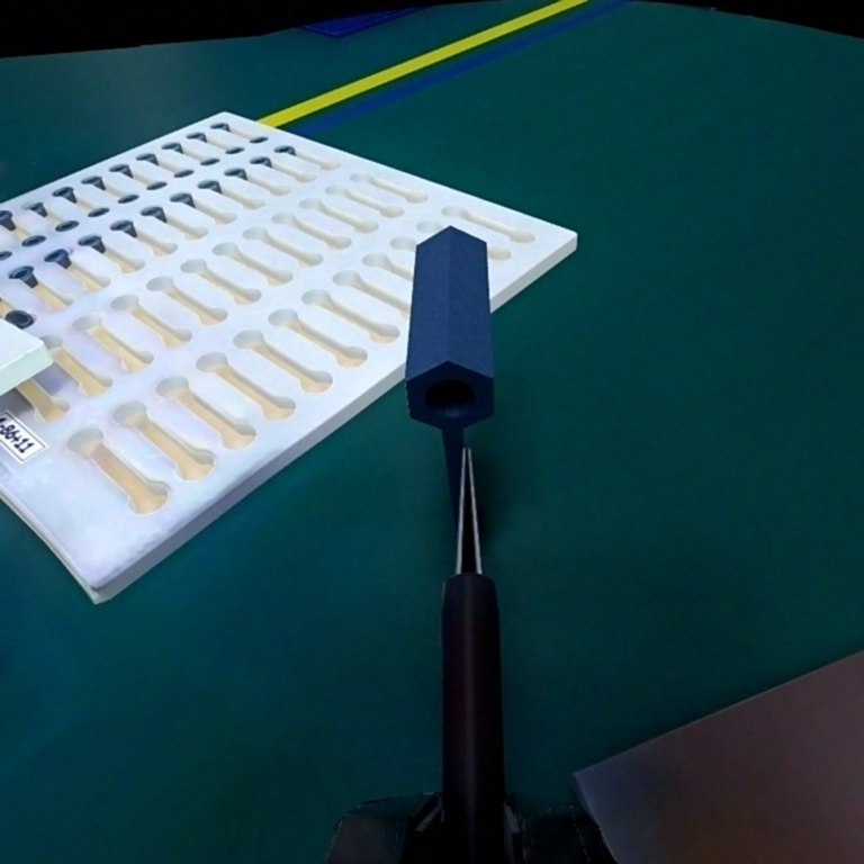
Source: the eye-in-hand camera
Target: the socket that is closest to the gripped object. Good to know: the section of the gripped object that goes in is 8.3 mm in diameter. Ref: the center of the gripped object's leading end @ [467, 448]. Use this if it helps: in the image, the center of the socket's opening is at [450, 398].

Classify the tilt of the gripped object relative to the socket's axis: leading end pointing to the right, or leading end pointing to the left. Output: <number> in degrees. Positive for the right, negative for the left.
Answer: -1

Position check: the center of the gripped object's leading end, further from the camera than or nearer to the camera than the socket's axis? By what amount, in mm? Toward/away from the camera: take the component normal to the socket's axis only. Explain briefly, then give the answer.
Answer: Leading end at [467, 448], socket at [450, 398]
Gap along the axis ≈ 13.2 mm
Pushed straight in, it lands at [466, 396]
Its miss has a component of 2.7 px nearer to the camera
Scale that way ≈ 4.05 px/mm
Offset = 2.7 / 4.05 = 0.7 mm
=> nearer, 0.7 mm

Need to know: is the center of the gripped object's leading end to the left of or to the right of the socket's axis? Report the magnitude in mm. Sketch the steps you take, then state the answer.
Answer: Leading end at [467, 448], socket at [450, 398]
Gap along the axis ≈ 13.2 mm
Pushed straight in, it lands at [466, 396]
Its miss has a component of 16.2 px to the right
Scale that way ≈ 5.47 px/mm
Offset = 16.2 / 5.47 = 3.0 mm
=> right, 3.0 mm

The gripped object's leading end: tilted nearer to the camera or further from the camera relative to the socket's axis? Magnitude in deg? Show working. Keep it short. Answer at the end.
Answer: If it were straight, the gripped object would be seen about 46° from end-on
It's seen about 65° from end-on
Its rear end leans 65 - 46 = 19° further from the camera, so its leading end points nearer to the camera
=> nearer, 19 deg
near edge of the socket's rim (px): [450, 379]
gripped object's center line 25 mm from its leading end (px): [469, 596]
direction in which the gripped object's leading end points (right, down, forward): [0.01, -0.89, 0.45]
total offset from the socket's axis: 3.0 mm
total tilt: 18 deg
